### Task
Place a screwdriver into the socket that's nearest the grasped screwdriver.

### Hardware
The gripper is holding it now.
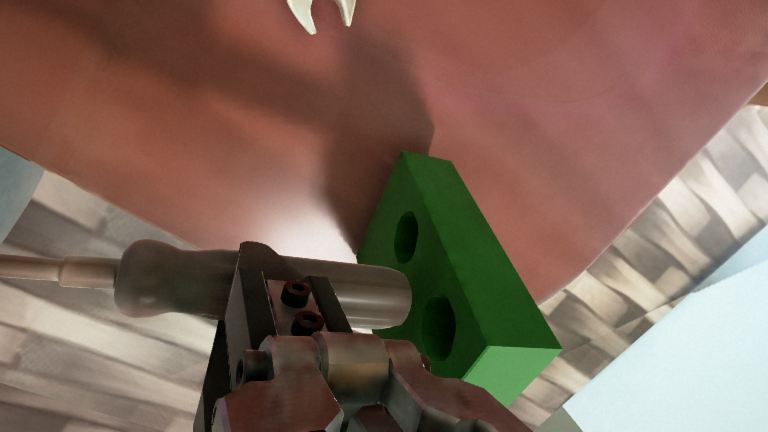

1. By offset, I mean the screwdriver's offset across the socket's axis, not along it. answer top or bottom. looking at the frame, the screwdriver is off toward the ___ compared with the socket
top

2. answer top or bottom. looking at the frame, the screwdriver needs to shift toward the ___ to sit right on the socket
bottom

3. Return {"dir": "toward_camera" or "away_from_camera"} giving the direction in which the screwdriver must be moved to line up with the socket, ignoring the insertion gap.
{"dir": "toward_camera"}

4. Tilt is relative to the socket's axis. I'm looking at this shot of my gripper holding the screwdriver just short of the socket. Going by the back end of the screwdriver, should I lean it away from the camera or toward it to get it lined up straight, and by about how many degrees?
Away from the camera, 6°

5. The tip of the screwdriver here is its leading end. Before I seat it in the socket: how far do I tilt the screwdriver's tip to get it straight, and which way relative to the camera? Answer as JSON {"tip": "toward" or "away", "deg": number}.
{"tip": "toward", "deg": 6}

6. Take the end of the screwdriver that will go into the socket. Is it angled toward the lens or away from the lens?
Away from the lens
